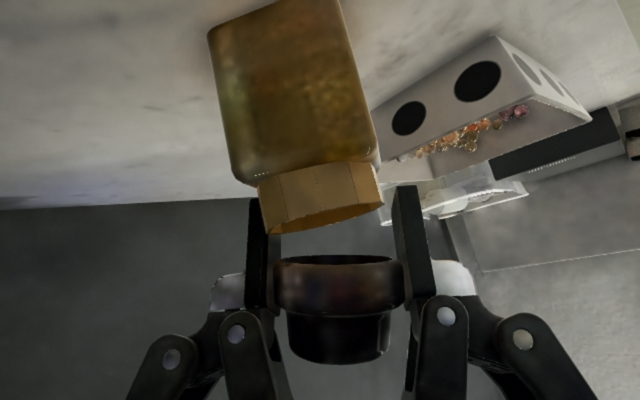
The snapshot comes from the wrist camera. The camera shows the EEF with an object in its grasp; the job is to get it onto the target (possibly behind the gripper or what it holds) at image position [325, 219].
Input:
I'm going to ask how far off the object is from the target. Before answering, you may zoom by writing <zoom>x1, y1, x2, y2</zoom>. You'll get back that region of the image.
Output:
<zoom>200, 180, 410, 390</zoom>
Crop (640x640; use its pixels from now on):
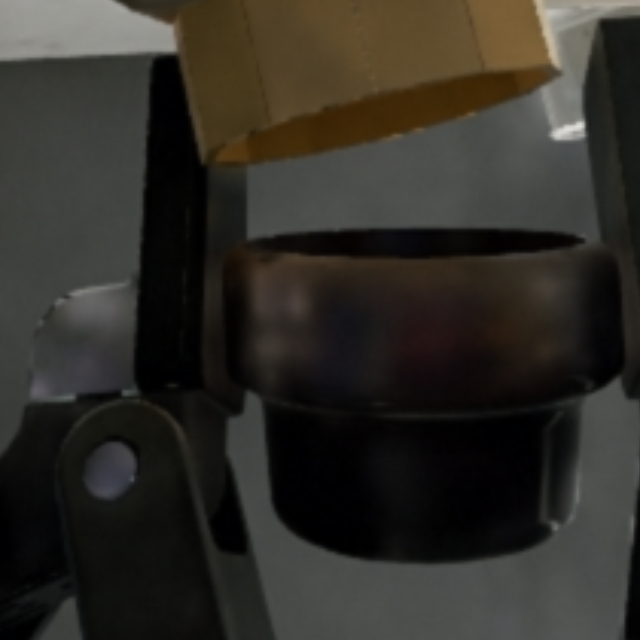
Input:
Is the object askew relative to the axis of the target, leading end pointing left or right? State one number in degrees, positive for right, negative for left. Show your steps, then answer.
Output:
Leading end at (417, 239)
30 mm back along its center line: (421, 504)
If it were straight, that would be at (483, 504)
The difference has a component of 61.3 px left
At about 8.86 px/mm, that's 61.3 / 8.86 = 6.9 mm
Its rear end leans asin(6.9 / 30) = 13° that way, so its leading end points right
Answer: 13
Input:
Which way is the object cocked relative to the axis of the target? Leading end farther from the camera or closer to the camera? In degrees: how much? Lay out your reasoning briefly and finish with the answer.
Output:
If it were straight, the object would be seen about 90° from end-on
It's seen about 95° from end-on
Its rear end leans 95 - 90 = 5° farther from the camera, so its leading end points closer to the camera
Answer: closer, 5 degrees
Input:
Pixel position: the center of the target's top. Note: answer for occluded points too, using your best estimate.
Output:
(383, 119)
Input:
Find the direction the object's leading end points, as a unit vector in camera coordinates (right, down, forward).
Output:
[-0.01, -1.00, 0.08]
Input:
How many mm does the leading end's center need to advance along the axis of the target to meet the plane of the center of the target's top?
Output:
12.8 mm
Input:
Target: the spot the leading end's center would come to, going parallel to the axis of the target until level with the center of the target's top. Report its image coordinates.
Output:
(390, 133)
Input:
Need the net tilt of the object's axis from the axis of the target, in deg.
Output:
14 degrees
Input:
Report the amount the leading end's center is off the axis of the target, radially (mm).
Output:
14.6 mm
